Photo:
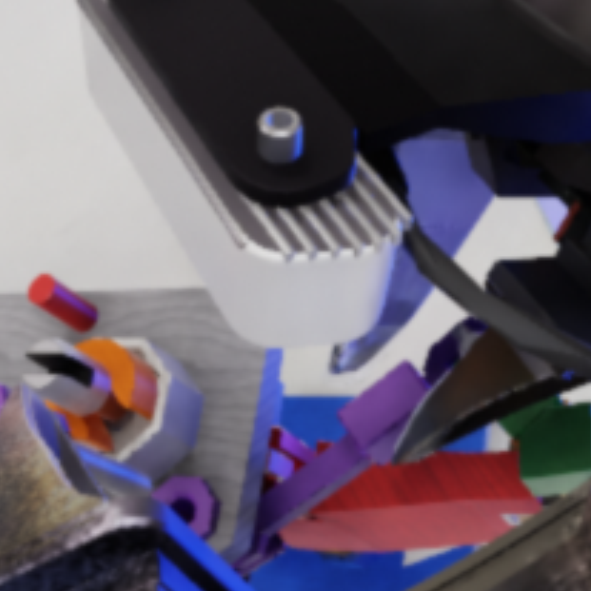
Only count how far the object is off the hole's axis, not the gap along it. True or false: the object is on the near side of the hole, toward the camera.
False
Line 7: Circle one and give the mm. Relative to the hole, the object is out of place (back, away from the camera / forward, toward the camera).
Back, away from the camera, 1 mm
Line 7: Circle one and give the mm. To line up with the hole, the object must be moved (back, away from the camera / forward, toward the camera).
Forward, toward the camera, 1 mm
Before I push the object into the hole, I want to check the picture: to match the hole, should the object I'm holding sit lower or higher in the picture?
lower
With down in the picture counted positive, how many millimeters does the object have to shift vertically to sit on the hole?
2 mm
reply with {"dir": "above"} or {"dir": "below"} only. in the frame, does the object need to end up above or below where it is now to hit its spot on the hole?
{"dir": "below"}
